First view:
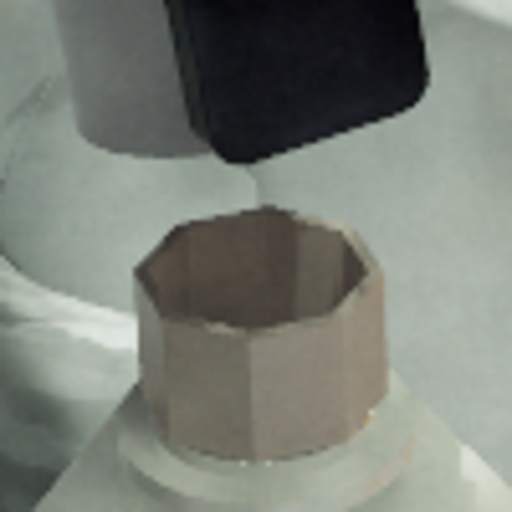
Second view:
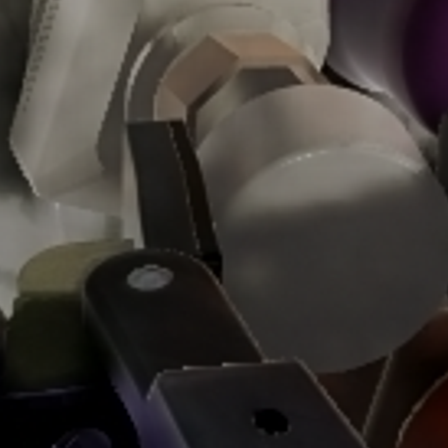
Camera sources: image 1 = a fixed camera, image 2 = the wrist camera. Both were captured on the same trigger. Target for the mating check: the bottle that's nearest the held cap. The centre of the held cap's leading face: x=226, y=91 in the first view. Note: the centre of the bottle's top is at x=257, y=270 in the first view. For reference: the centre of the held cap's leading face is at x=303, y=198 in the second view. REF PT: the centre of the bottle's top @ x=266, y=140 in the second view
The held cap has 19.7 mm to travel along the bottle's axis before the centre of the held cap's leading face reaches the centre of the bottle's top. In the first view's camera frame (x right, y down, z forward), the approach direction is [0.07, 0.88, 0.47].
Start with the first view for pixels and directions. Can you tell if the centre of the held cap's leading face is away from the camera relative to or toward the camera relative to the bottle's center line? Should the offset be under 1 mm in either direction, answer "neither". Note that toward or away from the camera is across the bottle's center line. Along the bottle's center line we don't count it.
Away
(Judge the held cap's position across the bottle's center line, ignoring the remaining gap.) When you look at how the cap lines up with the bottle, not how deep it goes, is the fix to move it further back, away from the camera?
No
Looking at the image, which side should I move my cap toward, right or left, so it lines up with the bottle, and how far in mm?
Right, 1.9 mm
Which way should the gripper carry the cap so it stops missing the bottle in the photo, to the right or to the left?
It should carry it to the right.
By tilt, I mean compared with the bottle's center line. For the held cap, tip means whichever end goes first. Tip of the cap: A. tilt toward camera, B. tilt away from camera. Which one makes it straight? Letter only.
B
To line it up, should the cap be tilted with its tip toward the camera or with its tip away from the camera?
Tilt it 8° with its tip away from the camera.
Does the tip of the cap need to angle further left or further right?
Further left
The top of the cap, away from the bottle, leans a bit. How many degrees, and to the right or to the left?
8° to the left
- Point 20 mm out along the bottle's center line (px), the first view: x=247, y=95
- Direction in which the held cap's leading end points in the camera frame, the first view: [0.20, 0.92, 0.35]
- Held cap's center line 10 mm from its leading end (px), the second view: x=319, y=234
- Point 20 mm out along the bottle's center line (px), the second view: x=319, y=187
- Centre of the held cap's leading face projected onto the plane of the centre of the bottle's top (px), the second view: x=252, y=150
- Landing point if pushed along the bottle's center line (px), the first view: x=237, y=263
